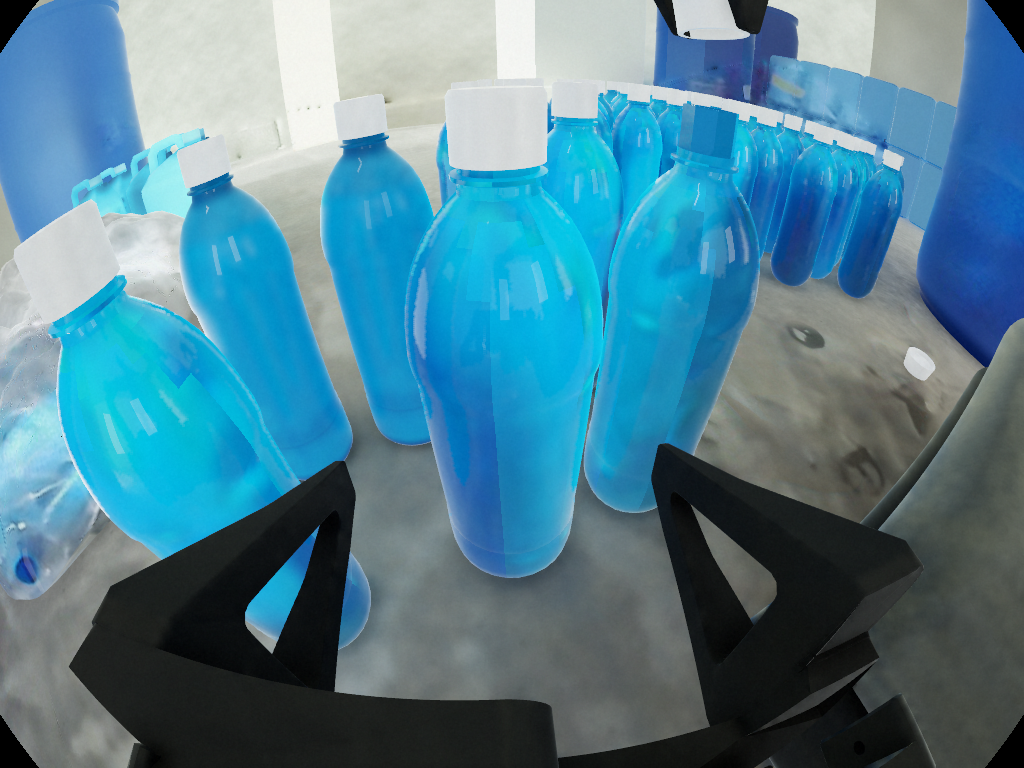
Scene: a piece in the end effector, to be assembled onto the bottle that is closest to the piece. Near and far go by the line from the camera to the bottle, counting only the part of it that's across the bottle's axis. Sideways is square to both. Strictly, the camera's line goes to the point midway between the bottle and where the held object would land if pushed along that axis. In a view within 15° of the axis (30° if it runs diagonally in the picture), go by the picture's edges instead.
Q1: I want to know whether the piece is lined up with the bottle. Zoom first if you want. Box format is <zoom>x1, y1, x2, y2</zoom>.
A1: <zoom>620, 0, 790, 170</zoom>
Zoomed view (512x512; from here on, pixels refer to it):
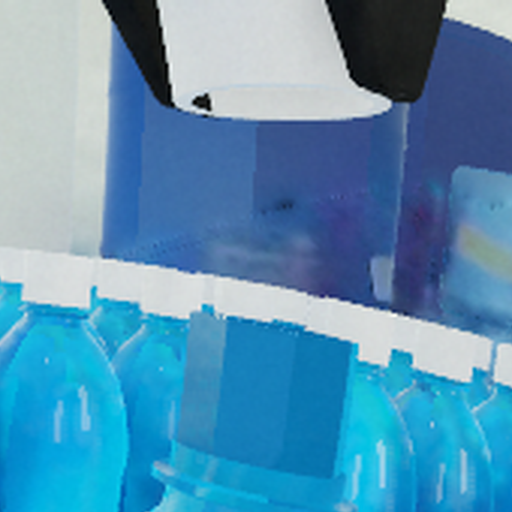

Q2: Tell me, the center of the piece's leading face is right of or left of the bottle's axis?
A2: left

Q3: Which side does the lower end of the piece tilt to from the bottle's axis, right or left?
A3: right

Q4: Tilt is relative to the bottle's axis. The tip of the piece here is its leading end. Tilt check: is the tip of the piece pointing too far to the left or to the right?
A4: right

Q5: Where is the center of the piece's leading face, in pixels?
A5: (282, 102)

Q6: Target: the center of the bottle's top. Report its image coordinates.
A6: (276, 326)

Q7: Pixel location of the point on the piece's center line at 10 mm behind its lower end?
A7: (272, 38)

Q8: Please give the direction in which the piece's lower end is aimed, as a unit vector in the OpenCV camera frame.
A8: [0.16, 0.81, 0.57]

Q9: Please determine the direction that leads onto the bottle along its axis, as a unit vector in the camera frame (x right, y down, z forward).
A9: [0.02, 0.74, 0.67]

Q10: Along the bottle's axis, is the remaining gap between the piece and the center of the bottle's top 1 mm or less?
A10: no

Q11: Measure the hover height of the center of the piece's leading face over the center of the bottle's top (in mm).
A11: 34.1 mm

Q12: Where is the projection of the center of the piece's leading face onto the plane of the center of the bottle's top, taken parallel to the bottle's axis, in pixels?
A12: (263, 323)
